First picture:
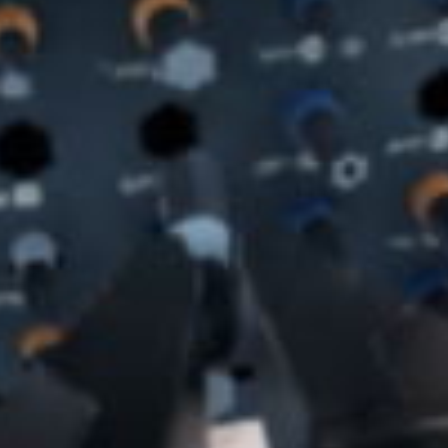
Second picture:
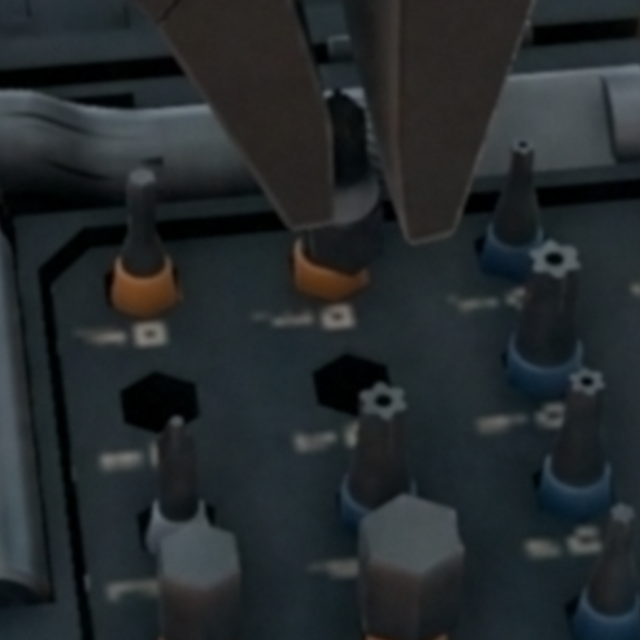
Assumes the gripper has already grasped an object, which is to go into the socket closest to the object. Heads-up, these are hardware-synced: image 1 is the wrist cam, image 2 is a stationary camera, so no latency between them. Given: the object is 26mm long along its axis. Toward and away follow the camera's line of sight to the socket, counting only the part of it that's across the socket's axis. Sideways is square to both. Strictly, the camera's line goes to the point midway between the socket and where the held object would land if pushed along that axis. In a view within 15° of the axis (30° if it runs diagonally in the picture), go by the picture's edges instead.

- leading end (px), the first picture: [188, 170]
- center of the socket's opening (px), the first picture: [170, 133]
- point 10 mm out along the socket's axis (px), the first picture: [185, 172]
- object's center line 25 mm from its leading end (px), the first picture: [216, 359]
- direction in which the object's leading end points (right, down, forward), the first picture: [-0.06, -0.56, 0.82]
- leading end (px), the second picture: [345, 245]
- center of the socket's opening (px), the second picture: [353, 384]
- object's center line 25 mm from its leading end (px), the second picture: [338, 101]
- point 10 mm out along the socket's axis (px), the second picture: [356, 310]
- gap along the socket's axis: 15 mm
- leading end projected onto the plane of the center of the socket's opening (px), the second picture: [342, 360]
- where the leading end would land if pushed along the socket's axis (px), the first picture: [164, 110]
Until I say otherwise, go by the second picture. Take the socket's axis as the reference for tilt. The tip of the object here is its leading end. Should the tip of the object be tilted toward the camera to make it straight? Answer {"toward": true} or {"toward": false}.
{"toward": true}
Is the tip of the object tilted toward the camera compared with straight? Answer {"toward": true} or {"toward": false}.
{"toward": false}
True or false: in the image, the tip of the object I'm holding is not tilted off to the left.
True
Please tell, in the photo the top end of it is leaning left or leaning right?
left
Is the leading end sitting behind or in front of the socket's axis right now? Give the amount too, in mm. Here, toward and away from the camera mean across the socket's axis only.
behind, 3 mm
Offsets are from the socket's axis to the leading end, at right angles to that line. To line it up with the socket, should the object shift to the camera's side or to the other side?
the camera's side
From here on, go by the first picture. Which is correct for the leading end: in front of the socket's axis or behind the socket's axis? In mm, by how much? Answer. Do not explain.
in front, 3 mm
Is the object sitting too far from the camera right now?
No
